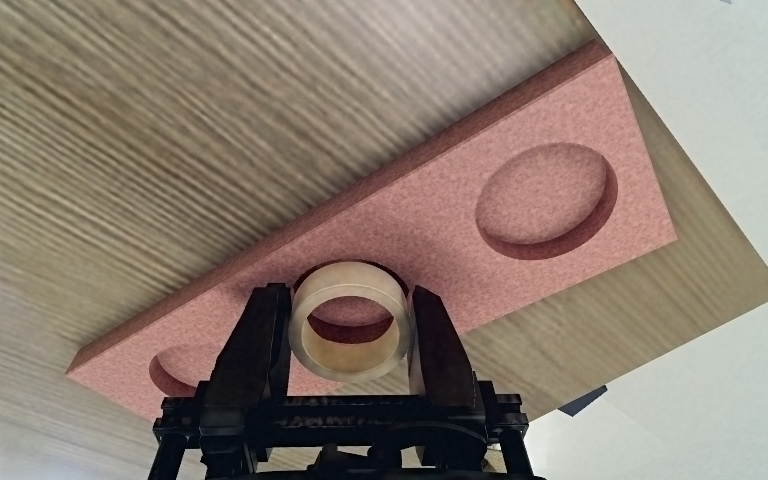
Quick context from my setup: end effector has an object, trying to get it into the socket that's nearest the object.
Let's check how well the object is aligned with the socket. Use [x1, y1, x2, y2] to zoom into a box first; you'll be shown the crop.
[240, 200, 470, 430]
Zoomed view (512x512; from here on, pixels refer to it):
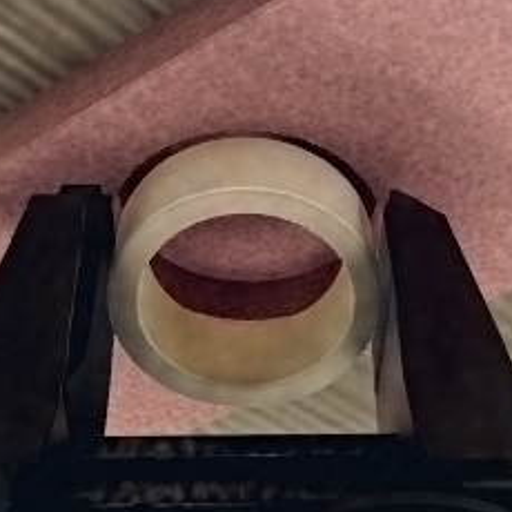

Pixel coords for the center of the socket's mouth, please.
x=247, y=232

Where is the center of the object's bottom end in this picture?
x=245, y=245

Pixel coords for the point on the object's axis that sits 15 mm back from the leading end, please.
x=245, y=305

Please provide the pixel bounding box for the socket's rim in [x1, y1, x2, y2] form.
[111, 131, 381, 319]

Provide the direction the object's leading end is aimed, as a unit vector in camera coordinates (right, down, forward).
[-0.06, -0.45, 0.89]

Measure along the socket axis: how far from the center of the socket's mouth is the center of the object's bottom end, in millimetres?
5 mm

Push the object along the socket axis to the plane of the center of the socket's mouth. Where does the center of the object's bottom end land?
x=246, y=220

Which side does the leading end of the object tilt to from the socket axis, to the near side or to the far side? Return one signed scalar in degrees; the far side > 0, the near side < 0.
11

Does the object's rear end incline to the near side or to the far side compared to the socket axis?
Near side

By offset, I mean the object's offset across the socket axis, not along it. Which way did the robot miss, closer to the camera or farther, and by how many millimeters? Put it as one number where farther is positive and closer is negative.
-3 mm

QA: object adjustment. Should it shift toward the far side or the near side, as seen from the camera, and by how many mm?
Far side, 3 mm

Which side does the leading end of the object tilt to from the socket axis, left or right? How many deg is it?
Left, 1°
